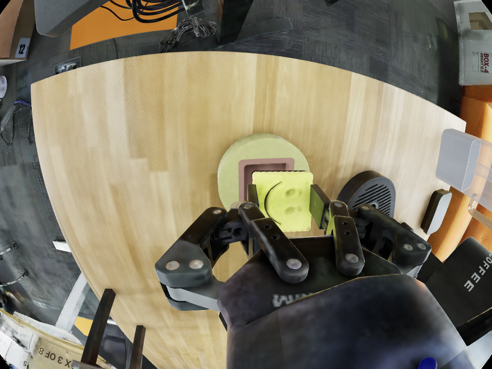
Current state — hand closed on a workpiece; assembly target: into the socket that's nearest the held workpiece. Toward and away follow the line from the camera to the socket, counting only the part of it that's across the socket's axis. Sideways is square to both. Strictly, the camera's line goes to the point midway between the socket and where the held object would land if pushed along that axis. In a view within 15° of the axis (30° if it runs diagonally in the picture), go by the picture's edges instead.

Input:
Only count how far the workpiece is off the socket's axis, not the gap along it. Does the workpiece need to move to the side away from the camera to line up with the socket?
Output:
Yes

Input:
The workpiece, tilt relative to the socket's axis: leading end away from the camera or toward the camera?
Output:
away

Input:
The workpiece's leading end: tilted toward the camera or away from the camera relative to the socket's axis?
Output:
away

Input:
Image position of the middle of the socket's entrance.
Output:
(266, 185)

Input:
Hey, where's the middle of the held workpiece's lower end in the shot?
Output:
(279, 198)

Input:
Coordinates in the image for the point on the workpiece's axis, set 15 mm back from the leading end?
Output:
(282, 201)

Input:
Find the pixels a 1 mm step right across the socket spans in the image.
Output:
0.8

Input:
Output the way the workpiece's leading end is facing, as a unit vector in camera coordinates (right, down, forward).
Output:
[0.00, -0.12, 0.99]

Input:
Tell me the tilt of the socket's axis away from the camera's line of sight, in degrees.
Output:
28 degrees

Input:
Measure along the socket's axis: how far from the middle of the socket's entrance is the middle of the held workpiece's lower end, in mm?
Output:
Unclear from this far: roughly 45 to 70 mm. A closer look would help.

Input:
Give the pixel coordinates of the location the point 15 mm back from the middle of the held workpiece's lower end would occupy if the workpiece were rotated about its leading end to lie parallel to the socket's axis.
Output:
(284, 206)

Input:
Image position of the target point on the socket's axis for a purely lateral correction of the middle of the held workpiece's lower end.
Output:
(280, 210)
